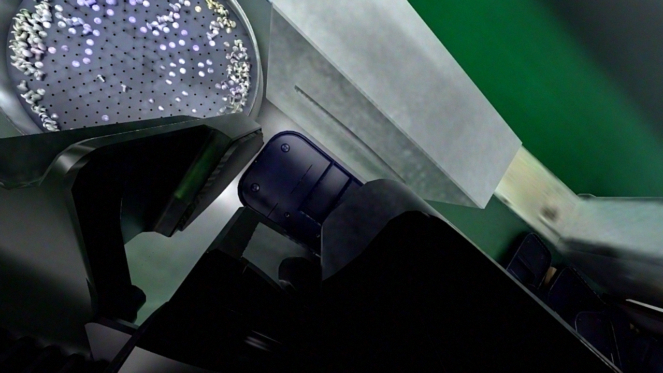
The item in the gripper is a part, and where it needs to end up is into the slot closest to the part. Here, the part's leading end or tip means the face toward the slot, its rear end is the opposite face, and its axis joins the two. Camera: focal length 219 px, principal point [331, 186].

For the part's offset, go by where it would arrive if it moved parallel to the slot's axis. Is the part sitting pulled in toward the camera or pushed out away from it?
Pushed out away from the camera, 6.6 mm.
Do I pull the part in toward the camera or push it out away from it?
Pull it in toward the camera, 6.6 mm.
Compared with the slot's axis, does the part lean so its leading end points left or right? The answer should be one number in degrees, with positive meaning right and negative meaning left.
0
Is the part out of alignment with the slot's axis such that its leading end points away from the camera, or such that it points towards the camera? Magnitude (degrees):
away, 1°
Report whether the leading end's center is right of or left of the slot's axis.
right
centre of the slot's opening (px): [357, 140]
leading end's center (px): [343, 167]
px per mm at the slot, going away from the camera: 0.8
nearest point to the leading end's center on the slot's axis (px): [341, 162]
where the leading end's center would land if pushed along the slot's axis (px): [357, 147]
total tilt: 1°
